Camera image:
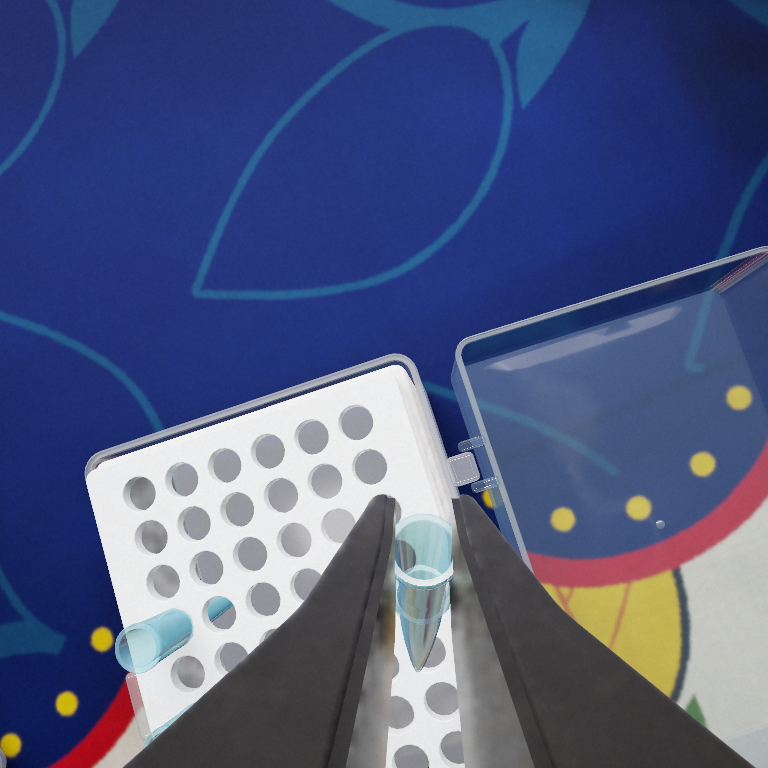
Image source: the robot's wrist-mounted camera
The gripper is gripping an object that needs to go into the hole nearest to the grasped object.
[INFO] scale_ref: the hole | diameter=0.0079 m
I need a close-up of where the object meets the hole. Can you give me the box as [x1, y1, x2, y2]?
[280, 568, 480, 768]
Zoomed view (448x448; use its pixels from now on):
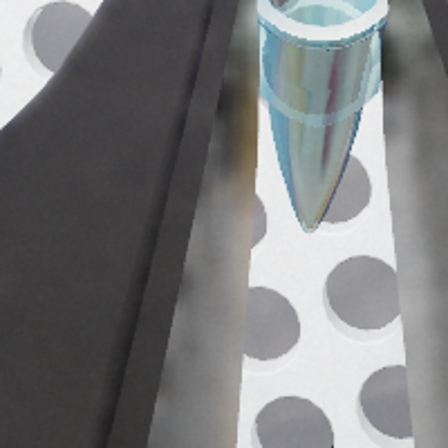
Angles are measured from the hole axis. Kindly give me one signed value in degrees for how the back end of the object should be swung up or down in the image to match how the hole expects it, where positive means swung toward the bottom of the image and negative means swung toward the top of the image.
+25°
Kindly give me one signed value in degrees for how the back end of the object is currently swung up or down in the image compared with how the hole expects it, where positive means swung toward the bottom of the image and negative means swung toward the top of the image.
-25°
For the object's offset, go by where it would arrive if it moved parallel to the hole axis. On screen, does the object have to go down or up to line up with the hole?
Up
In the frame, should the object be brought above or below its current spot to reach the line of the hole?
Above
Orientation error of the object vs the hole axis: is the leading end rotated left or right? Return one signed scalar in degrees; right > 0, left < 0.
-5
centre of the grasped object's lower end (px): [309, 225]
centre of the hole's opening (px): [330, 191]
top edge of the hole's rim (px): [330, 148]
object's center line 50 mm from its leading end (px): [316, 67]
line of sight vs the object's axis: 11°
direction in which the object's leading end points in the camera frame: [0.03, 0.52, 0.85]
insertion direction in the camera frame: [0.12, 0.10, 0.99]
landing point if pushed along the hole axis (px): [317, 200]
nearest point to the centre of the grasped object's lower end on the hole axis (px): [323, 215]
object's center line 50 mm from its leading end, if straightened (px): [246, 427]
